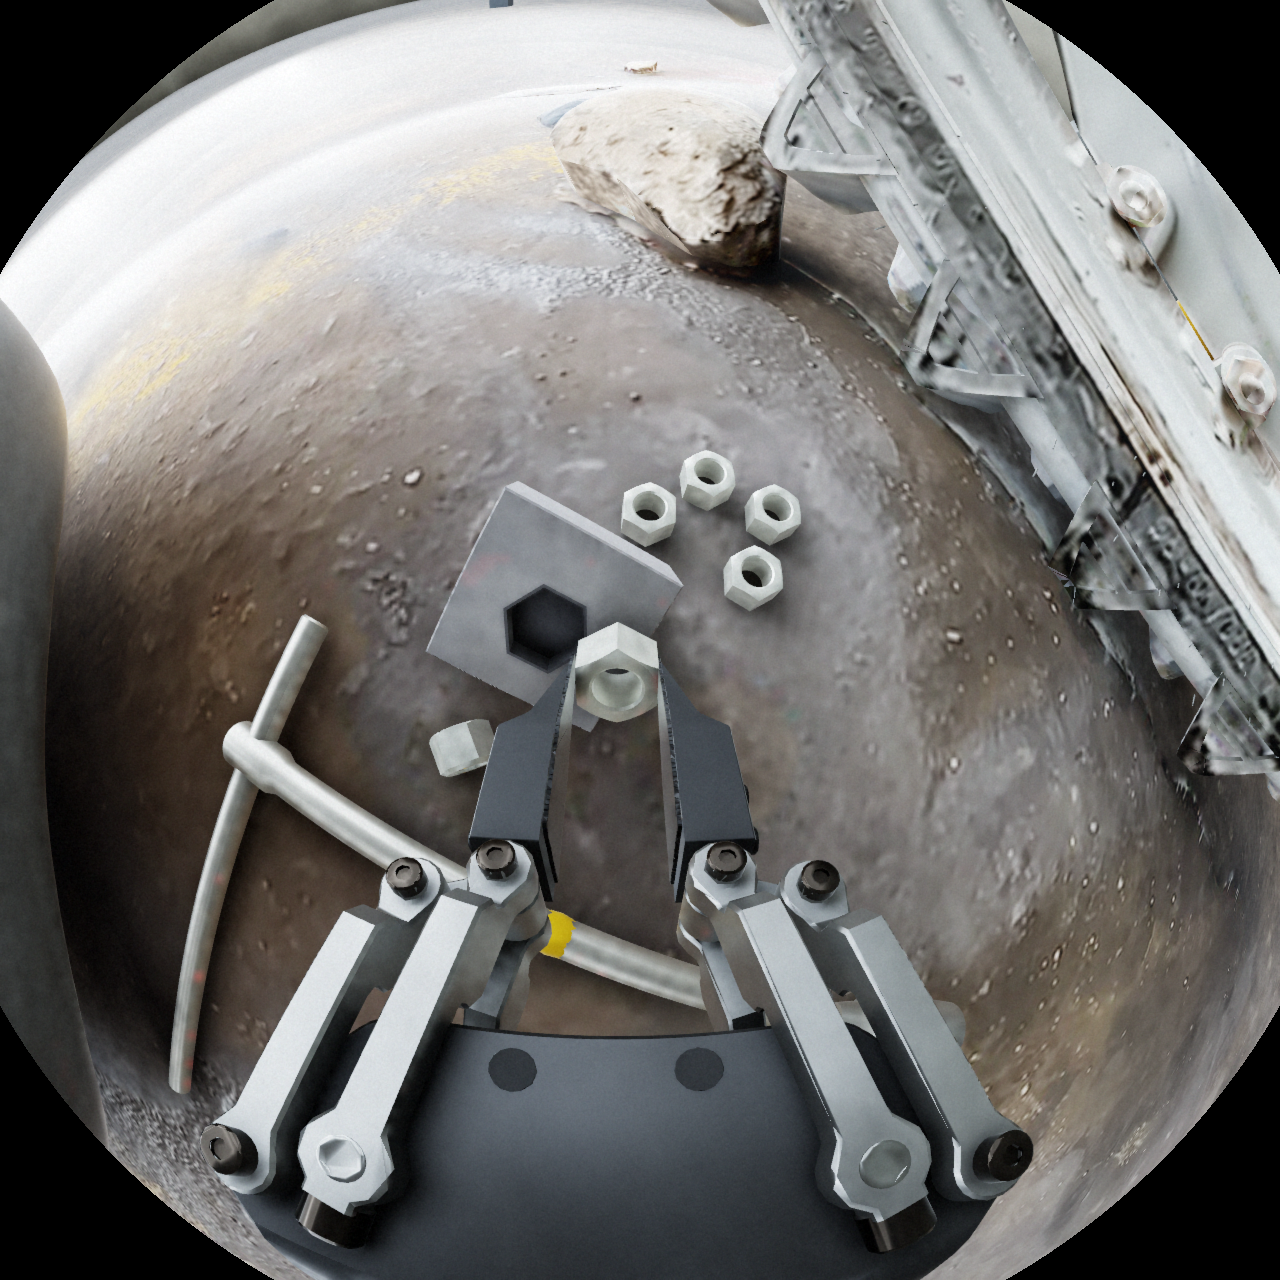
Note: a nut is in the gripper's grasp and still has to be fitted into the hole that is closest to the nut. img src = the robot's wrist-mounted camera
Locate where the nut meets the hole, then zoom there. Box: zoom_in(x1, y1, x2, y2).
zoom_in(430, 440, 820, 830)
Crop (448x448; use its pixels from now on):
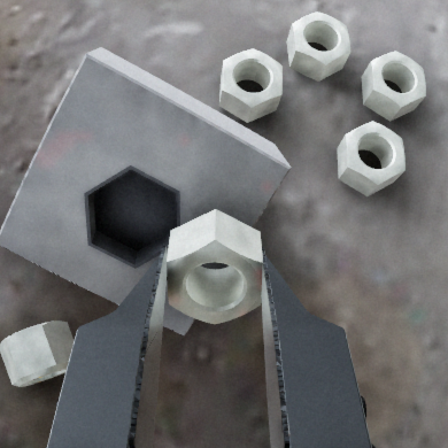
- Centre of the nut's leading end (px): (215, 248)
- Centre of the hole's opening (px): (132, 218)
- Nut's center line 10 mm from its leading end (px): (214, 275)
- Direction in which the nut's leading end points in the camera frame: [-0.03, -0.55, 0.83]
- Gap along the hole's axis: 5.7 mm
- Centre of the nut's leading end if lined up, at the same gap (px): (130, 227)
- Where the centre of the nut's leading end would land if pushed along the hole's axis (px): (213, 238)

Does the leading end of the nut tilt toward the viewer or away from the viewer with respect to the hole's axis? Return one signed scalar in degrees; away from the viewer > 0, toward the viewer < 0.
-13

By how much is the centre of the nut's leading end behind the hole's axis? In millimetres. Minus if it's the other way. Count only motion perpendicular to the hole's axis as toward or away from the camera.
4.6

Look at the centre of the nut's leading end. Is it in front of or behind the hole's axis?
Behind

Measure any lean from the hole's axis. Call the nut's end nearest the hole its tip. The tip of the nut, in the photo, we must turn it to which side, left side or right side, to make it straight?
left

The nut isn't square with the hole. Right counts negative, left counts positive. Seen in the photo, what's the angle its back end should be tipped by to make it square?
-3°
